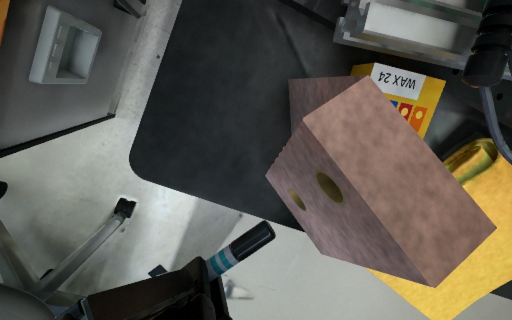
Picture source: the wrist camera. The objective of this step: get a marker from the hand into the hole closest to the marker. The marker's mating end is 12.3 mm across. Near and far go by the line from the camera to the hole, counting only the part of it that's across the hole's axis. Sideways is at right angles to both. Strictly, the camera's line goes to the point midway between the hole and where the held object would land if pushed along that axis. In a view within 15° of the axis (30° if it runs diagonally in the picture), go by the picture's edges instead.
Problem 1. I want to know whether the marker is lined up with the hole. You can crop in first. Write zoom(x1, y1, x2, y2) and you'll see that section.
zoom(190, 160, 340, 310)
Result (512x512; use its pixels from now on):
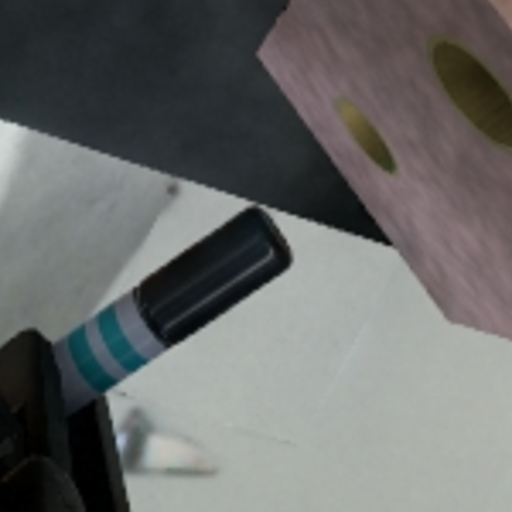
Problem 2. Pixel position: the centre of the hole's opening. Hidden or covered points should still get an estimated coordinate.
(367, 137)
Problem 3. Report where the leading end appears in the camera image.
(276, 231)
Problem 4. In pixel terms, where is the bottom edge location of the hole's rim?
(393, 172)
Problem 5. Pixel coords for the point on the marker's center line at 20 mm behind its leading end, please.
(181, 297)
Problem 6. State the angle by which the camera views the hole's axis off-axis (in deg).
75
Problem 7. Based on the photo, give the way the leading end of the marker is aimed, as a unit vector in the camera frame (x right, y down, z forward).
[0.82, -0.58, -0.06]
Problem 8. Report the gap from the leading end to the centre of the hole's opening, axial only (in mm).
22.0
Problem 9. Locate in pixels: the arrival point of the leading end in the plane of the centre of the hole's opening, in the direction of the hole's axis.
(376, 157)
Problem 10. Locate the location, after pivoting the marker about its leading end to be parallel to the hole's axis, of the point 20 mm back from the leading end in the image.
(180, 303)
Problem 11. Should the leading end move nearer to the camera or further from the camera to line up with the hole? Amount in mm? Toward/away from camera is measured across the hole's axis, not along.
Hard to tell from this view: somewhere between 6.0 mm nearer and 4.0 mm further. I'd look again from closer, or from another side.
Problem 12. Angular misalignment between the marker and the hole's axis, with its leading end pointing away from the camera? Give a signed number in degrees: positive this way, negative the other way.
-16
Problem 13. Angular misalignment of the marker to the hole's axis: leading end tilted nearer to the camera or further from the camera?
nearer
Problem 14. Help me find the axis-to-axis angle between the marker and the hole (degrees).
16
